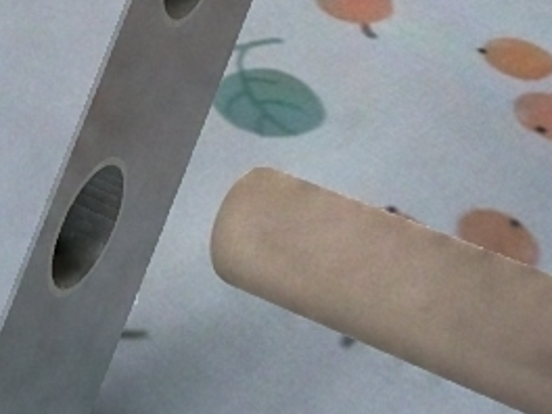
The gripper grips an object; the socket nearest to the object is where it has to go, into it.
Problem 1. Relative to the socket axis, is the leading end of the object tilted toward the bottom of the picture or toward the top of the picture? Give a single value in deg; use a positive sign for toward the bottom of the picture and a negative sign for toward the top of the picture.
1
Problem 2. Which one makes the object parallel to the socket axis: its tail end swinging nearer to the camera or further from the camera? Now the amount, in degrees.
further, 1 deg
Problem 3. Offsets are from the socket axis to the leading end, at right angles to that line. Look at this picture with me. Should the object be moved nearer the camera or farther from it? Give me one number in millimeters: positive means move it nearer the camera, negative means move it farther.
+4.1 mm
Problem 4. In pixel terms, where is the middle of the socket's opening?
(89, 227)
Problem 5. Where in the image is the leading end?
(221, 213)
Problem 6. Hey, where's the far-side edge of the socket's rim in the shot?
(110, 234)
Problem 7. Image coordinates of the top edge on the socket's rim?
(116, 165)
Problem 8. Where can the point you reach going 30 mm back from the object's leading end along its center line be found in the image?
(443, 304)
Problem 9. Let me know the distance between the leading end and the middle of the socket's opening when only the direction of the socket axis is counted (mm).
14.7 mm
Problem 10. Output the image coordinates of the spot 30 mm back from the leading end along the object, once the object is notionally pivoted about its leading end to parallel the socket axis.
(442, 309)
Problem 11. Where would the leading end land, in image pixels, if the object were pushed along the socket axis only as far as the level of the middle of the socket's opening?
(125, 172)
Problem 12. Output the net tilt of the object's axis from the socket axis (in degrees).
1 deg
